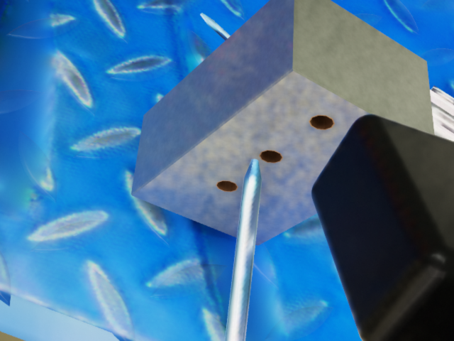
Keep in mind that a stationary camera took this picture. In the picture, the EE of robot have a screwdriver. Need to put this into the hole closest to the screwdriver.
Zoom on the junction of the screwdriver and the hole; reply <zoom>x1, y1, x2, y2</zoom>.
<zoom>160, 100, 320, 260</zoom>
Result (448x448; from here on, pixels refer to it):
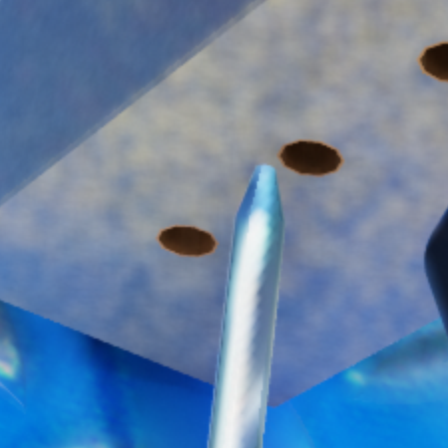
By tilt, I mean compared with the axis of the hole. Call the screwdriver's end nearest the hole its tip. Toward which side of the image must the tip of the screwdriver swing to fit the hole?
Left
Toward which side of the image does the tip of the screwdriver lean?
Right
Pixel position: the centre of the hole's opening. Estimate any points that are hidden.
(310, 158)
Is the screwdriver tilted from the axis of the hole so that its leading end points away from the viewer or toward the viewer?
Toward
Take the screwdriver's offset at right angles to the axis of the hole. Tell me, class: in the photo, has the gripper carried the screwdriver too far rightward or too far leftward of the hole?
It has carried it too far leftward.
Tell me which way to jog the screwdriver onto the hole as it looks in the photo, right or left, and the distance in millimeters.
Right, 5 millimeters
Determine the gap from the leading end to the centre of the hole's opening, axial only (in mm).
5 mm
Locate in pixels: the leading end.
(265, 168)
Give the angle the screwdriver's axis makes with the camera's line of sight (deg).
66°
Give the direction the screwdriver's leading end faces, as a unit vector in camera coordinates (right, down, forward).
[0.11, -0.92, 0.38]
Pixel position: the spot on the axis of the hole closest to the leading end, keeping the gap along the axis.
(309, 193)
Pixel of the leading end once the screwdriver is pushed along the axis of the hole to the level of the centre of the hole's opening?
(267, 132)
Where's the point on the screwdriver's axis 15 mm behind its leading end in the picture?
(252, 293)
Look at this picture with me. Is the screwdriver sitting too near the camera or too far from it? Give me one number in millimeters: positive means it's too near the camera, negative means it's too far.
+5 mm
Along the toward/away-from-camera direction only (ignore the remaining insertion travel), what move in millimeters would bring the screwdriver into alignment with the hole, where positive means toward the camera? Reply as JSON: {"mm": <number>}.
{"mm": -5}
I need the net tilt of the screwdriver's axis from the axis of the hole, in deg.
10°
